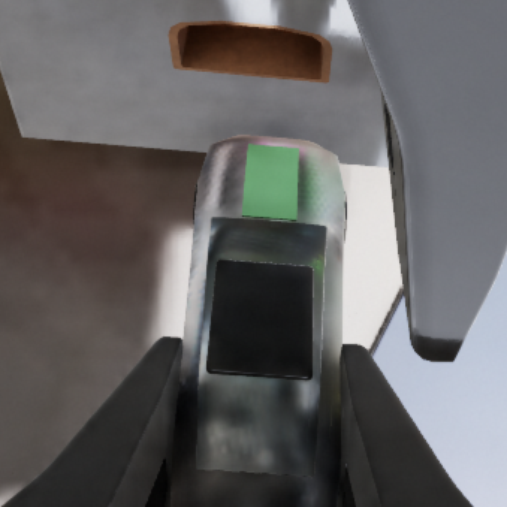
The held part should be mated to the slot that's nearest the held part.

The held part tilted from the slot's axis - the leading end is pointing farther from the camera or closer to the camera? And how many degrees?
1.2 degrees farther
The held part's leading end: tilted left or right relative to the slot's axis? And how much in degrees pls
0.0 degrees
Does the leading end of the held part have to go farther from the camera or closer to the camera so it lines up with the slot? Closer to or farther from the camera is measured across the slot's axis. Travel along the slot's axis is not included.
closer
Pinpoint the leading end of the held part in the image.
[274, 142]
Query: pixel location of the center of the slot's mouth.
[251, 50]
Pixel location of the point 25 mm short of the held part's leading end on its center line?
[266, 281]
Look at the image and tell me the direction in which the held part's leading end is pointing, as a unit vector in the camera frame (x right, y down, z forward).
[0.05, -0.77, 0.64]
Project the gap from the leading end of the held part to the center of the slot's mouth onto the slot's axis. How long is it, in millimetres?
13.3 mm
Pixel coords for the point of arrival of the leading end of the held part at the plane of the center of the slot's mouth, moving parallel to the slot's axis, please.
[278, 81]
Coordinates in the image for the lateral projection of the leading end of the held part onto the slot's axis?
[246, 113]
